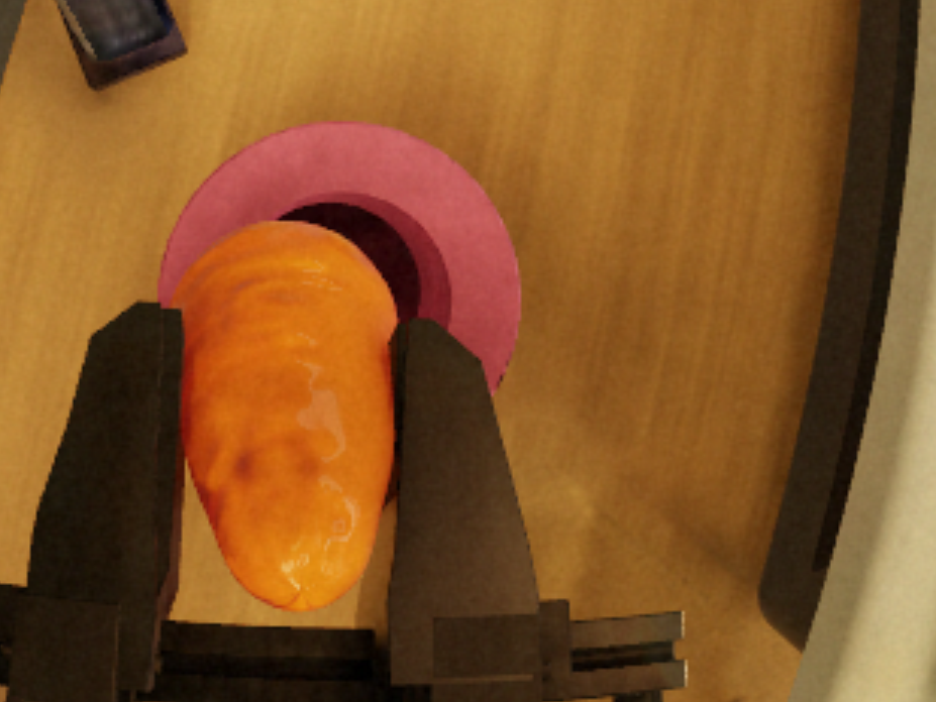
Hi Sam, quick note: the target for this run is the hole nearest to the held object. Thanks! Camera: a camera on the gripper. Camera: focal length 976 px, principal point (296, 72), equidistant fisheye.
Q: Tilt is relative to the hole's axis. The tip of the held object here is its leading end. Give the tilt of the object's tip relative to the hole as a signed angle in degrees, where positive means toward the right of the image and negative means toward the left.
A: -1.8°
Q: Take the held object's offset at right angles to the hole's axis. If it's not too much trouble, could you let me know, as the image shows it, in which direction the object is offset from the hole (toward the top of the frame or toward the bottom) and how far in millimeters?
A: Toward the bottom of the frame, 1 mm
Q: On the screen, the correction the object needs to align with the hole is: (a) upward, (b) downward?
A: (a) upward
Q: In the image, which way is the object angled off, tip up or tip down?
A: Tip up
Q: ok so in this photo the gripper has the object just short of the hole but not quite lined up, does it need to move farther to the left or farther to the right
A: farther to the right
